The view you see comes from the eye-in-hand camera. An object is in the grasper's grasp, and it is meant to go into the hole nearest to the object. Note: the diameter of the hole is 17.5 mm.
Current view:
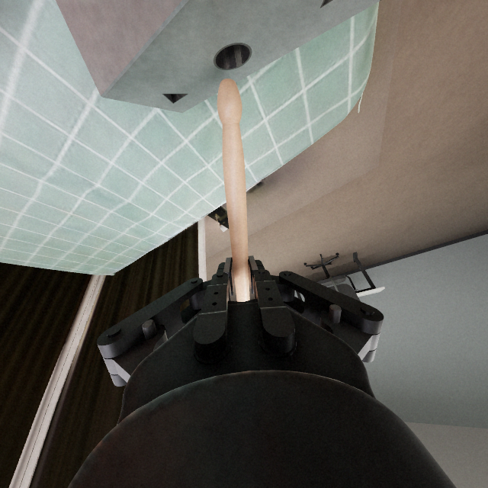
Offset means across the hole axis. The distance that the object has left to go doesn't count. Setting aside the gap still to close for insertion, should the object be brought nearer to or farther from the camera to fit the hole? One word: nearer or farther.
nearer
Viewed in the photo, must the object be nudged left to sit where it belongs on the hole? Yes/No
No
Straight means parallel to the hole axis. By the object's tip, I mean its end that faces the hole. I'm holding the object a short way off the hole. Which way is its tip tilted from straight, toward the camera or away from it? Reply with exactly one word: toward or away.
toward
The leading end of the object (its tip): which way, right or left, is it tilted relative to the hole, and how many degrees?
Right, 8.3°
